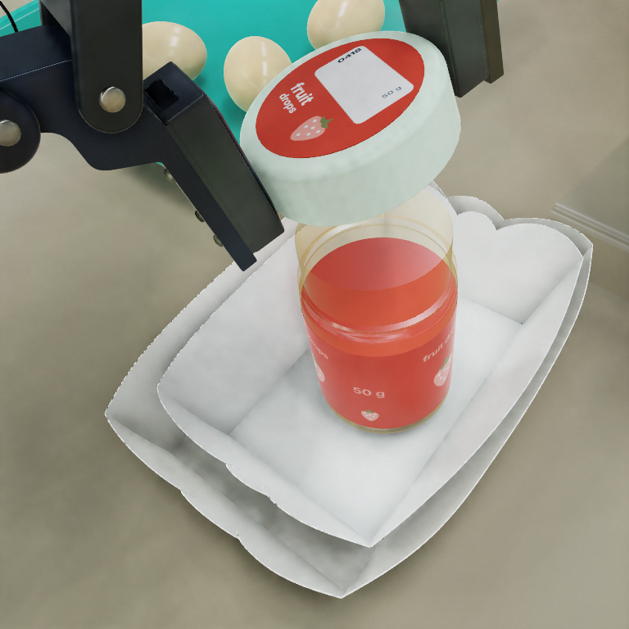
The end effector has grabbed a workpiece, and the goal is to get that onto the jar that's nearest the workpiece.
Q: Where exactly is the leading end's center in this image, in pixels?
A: (357, 150)
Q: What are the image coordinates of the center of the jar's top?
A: (372, 230)
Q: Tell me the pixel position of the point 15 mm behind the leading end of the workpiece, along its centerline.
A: (338, 104)
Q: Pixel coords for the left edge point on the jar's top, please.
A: (293, 238)
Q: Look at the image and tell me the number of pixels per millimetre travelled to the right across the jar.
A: 3.4
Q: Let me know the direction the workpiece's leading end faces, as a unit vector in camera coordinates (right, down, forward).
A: [0.37, 0.56, 0.74]
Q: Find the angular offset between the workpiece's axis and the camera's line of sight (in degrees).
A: 54°
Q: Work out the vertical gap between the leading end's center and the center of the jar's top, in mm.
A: 26.2 mm
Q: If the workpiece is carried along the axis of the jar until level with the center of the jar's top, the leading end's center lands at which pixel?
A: (365, 221)
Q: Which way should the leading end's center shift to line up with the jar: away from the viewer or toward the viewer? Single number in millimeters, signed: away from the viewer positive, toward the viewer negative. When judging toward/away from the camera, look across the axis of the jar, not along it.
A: -4.1
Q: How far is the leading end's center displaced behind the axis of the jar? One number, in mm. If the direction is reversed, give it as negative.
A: +4.1
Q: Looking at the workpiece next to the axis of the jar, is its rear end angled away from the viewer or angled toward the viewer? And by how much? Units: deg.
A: Toward, 1°
